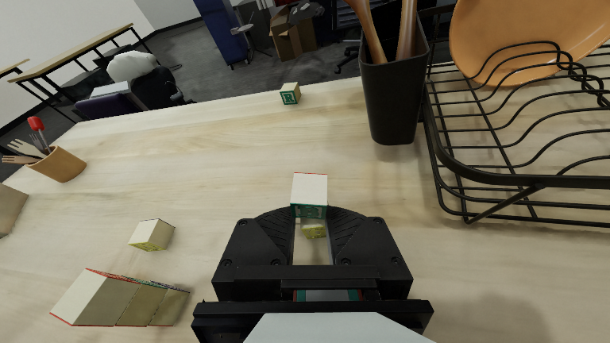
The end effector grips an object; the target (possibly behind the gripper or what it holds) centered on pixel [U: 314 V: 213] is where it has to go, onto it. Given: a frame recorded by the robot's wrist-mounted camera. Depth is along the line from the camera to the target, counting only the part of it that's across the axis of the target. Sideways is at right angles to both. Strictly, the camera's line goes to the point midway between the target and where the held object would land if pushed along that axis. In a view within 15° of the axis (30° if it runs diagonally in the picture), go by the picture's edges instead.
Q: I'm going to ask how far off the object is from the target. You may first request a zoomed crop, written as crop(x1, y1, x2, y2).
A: crop(250, 160, 350, 260)
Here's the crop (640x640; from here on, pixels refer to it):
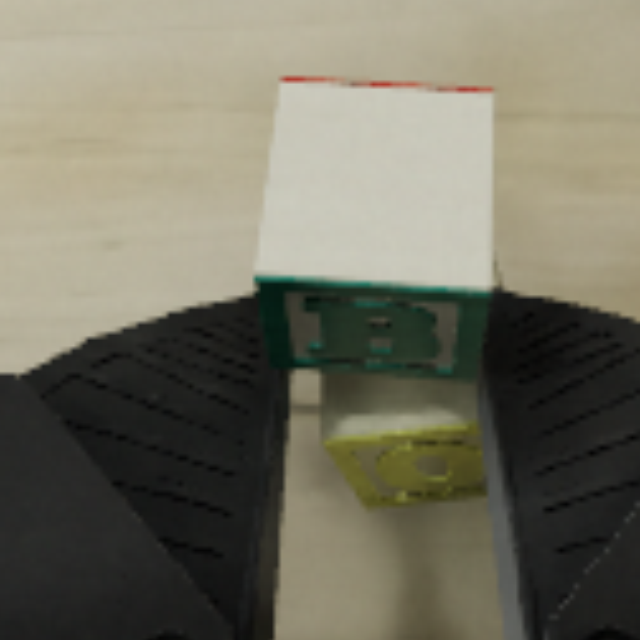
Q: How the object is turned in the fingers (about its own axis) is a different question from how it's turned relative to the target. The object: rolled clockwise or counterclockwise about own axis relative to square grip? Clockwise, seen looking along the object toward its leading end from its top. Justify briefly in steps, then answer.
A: Across its leading end, its midline runs from [281, 270] to [478, 284]
Square in the fingers, that would run from [280, 279] to [478, 276]
So it's rolled about 5° clockwise
Answer: Clockwise
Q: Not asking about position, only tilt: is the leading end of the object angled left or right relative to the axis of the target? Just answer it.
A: Left
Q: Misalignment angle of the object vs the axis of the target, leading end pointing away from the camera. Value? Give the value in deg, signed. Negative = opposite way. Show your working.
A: Leading end at [379, 277]
20 mm back along its center line: [379, 212]
If it were straight, that would be at [346, 205]
The difference has a component of 18.7 px toward the camera
At about 6.13 px/mm, that's 18.7 / 6.13 = 3.1 mm
Its top leans asin(3.1 / 20) = 9° that way, so its leading end points away from the camera
Answer: 9
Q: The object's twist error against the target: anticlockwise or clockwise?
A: The twist error is clockwise.
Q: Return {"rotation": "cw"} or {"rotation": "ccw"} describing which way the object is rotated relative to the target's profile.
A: {"rotation": "cw"}
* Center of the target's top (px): [409, 342]
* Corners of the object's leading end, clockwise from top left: [292, 181], [480, 193], [475, 383], [269, 368]
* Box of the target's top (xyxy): [320, 246, 510, 444]
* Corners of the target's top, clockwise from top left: [320, 271], [492, 246], [510, 422], [320, 444]
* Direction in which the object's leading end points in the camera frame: [0.02, 0.56, 0.83]
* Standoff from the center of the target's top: 20.3 mm
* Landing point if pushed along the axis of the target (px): [407, 340]
